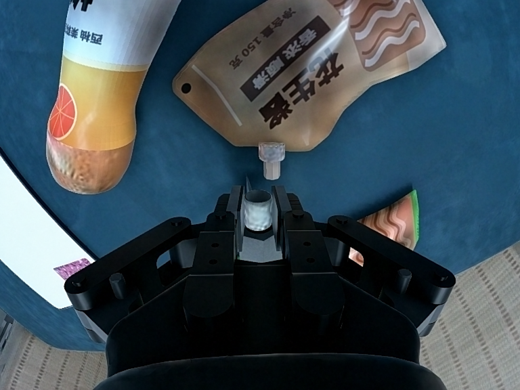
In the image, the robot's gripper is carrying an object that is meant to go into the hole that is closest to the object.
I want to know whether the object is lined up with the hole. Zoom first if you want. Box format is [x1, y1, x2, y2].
[210, 170, 310, 270]
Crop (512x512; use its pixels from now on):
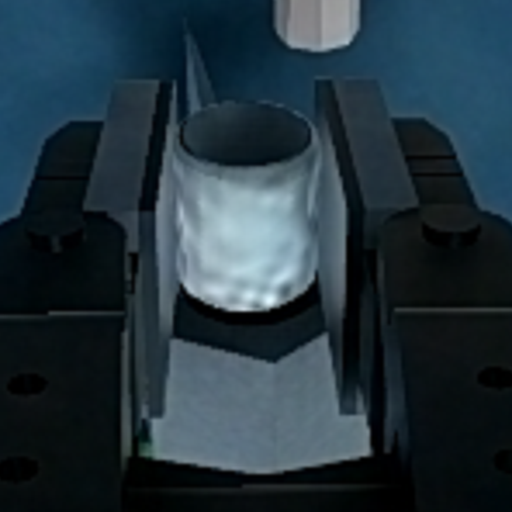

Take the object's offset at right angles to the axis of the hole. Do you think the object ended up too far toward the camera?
Yes

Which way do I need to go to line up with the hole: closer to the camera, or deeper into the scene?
Deeper into the scene.
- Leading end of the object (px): (246, 273)
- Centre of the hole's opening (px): (251, 273)
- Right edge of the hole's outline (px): (329, 271)
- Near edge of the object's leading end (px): (247, 318)
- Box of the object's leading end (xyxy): [175, 232, 316, 318]
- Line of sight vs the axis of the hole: 49.5 degrees
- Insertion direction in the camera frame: [0.01, 0.82, 0.57]

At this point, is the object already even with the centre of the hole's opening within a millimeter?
No
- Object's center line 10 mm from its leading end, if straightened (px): (244, 205)
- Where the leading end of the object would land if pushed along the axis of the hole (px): (247, 306)
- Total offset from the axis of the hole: 5.9 mm
